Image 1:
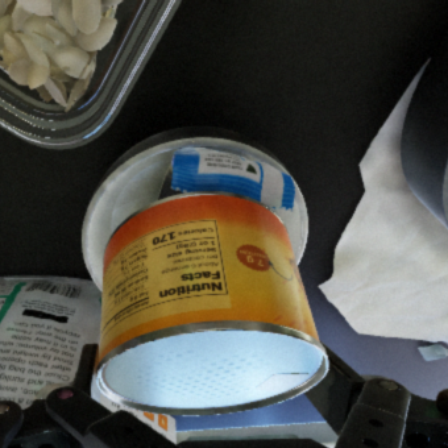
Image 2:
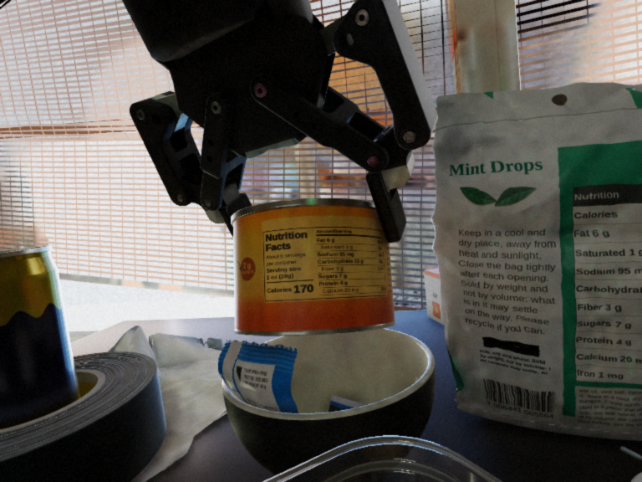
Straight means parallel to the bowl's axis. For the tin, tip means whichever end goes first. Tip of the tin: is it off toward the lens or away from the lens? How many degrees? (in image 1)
Toward the lens, 13.8°
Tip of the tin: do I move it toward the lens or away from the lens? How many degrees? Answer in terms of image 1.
Away from the lens, 13.8°
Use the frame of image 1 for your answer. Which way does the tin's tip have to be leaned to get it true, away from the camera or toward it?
Away
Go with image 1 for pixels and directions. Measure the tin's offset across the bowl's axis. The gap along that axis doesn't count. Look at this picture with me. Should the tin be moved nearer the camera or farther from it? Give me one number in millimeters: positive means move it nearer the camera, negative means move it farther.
-10.7 mm
